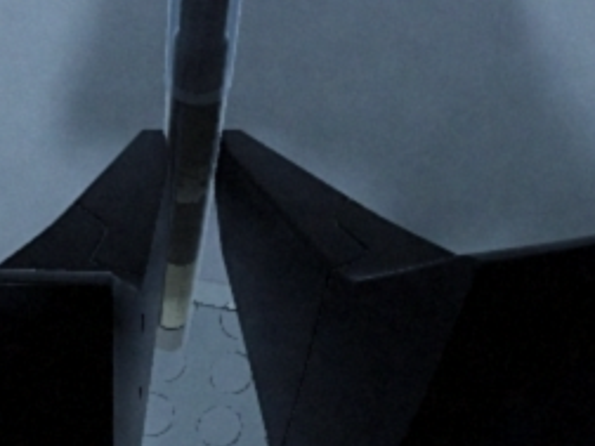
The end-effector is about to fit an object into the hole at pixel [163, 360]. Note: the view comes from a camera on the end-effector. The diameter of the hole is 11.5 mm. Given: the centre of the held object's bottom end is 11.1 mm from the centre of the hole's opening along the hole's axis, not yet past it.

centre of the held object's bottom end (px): (168, 336)
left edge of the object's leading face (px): (150, 337)
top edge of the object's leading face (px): (167, 320)
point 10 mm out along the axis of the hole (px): (164, 358)
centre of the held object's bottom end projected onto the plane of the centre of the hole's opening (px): (168, 340)
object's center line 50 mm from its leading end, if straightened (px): (173, 314)

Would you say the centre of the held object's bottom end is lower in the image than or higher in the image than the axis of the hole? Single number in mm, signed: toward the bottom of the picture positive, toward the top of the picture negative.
-5.7

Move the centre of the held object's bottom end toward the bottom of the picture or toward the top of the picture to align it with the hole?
down

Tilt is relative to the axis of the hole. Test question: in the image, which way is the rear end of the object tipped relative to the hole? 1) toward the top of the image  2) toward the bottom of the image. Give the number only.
1

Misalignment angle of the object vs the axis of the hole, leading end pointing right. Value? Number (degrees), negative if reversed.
-3

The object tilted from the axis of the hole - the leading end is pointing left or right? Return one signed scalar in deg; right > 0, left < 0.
-3
